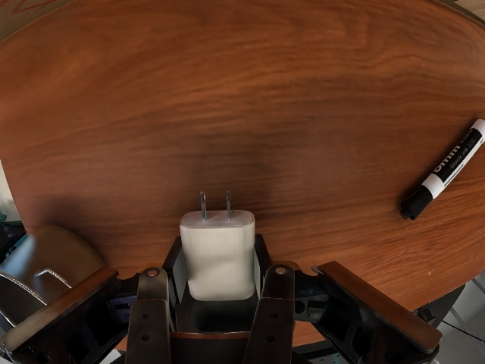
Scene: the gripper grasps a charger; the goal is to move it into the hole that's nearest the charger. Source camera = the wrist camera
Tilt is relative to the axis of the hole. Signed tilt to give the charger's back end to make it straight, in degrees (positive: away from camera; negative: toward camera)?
-8°
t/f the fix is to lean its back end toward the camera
true
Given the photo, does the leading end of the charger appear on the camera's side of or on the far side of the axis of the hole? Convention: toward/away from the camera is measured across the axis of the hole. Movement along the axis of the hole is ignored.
far side
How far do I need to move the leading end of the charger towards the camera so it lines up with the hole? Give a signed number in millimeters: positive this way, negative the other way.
16.2
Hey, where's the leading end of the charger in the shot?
[222, 288]
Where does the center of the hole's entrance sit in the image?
[228, 312]
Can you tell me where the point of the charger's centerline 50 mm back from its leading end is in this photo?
[216, 212]
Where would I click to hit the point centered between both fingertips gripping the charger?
[220, 250]
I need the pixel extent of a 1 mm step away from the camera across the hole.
1.4
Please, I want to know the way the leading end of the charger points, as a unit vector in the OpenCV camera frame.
[0.02, 0.97, 0.24]
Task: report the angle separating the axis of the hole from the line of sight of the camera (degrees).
37°
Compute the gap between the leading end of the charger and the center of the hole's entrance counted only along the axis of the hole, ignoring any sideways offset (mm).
3.6 mm
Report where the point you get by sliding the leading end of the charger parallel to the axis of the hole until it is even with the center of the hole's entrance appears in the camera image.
[222, 292]
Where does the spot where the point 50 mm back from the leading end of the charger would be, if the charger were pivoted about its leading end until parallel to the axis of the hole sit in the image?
[216, 218]
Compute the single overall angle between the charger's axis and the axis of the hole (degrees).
8°
